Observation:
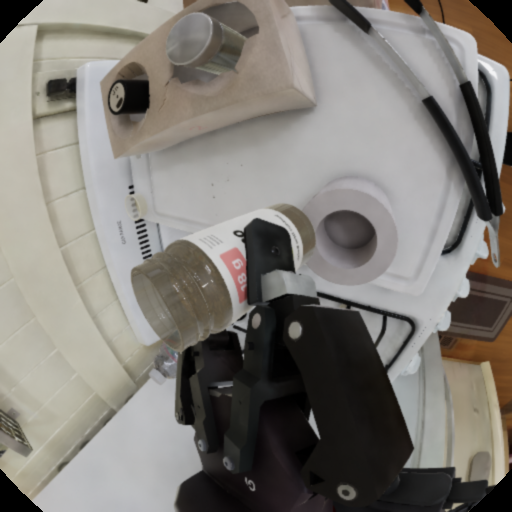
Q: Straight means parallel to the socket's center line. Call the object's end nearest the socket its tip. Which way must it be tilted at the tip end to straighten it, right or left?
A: left
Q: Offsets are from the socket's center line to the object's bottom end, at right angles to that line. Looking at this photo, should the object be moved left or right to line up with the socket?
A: It should be moved right.
